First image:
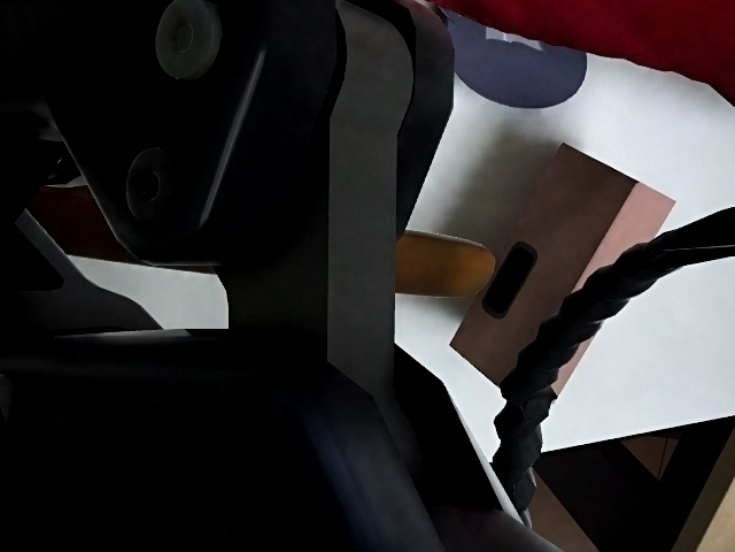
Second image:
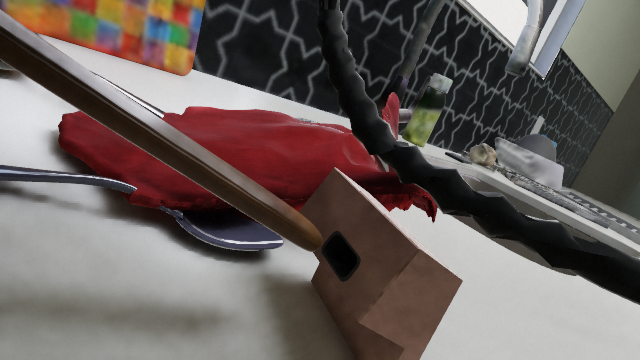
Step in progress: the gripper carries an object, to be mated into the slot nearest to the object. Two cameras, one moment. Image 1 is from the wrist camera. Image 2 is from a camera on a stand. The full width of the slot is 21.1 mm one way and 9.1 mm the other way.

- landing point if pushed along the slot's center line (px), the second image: [339, 255]
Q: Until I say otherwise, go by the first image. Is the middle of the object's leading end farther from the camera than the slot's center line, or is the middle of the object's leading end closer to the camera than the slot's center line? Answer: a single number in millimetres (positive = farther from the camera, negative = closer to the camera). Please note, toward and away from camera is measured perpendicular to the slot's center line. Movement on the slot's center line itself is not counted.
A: 0.3
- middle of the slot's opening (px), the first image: [509, 280]
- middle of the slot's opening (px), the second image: [339, 254]
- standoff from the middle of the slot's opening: 11.1 mm
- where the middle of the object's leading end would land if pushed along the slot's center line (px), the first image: [508, 280]
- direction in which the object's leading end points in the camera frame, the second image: [0.66, 0.51, 0.55]
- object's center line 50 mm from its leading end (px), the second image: [203, 164]
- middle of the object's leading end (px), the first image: [486, 273]
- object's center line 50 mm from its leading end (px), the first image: [365, 254]
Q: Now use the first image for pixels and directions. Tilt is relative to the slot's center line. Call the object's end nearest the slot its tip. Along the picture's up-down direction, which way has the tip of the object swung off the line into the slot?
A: Upward
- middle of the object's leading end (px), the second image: [317, 241]
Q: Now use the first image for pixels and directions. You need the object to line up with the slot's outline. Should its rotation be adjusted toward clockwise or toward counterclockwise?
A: It should be adjusted toward counterclockwise.
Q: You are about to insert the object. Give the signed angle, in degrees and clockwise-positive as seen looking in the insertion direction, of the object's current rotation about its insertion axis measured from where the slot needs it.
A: +5°
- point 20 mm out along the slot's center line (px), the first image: [468, 268]
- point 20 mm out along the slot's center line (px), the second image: [299, 228]
